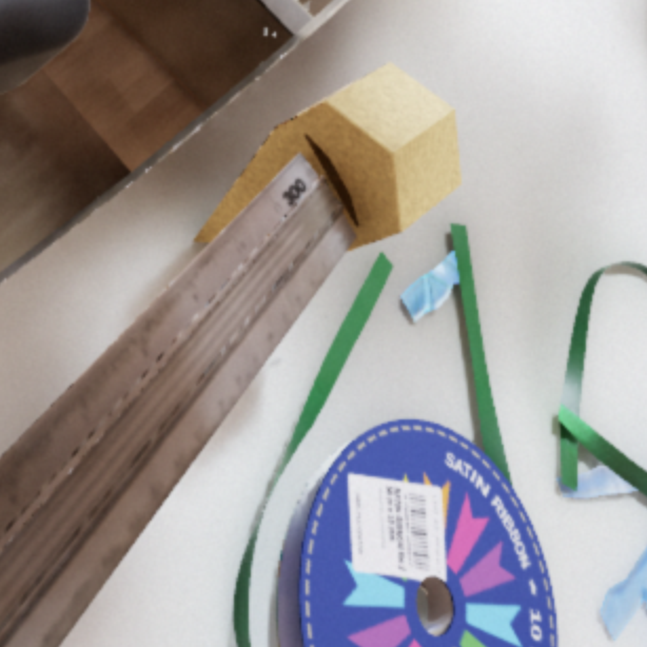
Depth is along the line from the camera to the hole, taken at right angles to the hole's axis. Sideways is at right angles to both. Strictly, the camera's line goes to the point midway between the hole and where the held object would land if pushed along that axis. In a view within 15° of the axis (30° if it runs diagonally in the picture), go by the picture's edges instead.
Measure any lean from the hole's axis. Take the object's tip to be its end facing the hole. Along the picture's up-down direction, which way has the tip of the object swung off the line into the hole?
Upward
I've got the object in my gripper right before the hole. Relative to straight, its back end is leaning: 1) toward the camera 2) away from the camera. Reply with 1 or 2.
1
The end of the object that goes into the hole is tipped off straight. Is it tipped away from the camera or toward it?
away
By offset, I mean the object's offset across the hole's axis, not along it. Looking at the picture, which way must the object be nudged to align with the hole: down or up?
Up
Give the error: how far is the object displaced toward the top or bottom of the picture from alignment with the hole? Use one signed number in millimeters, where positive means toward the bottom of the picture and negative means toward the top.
+3 mm
